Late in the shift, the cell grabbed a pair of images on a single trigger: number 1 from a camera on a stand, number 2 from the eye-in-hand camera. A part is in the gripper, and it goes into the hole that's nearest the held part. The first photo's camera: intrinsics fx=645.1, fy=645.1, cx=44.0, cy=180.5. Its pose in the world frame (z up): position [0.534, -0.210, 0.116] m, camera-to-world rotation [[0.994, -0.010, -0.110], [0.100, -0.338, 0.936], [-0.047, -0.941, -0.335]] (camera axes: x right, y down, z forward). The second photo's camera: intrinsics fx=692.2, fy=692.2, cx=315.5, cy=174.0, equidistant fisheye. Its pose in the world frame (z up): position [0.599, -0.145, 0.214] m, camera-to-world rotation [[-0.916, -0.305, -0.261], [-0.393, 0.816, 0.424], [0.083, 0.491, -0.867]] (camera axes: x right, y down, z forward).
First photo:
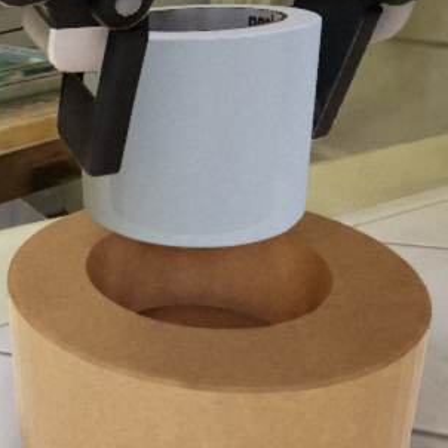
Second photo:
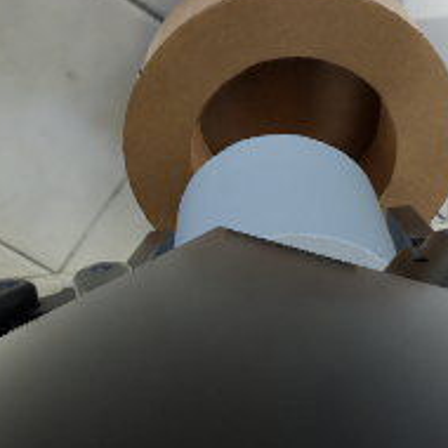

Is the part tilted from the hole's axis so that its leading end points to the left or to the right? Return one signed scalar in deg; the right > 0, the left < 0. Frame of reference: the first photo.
1

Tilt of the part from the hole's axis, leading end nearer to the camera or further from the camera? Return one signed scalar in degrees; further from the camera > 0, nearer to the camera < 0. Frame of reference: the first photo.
2

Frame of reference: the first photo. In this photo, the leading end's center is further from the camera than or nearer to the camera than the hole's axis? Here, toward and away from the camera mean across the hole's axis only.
Further

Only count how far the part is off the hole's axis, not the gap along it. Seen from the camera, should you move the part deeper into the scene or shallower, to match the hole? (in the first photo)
Shallower

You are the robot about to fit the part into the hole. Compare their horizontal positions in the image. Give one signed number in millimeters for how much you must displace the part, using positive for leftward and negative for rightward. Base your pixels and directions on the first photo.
-4.0 mm

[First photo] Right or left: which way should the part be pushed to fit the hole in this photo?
It should be pushed to the right.

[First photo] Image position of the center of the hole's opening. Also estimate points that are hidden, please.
(204, 264)

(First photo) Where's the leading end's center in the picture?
(190, 200)

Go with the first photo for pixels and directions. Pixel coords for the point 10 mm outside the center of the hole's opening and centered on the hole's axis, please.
(205, 226)

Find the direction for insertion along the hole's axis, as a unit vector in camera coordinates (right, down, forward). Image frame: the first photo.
[0.05, 0.94, 0.33]

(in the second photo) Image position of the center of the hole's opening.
(295, 155)

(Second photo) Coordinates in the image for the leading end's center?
(278, 225)

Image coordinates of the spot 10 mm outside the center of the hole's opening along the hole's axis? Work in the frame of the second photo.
(297, 172)

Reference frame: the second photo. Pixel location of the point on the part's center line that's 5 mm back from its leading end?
(279, 235)

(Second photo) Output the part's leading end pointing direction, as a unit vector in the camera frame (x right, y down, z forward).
[-0.11, -0.47, 0.87]

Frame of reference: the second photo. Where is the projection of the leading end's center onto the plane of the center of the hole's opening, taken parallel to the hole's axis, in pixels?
(277, 206)

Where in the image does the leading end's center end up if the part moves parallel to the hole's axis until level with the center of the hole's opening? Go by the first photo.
(189, 234)
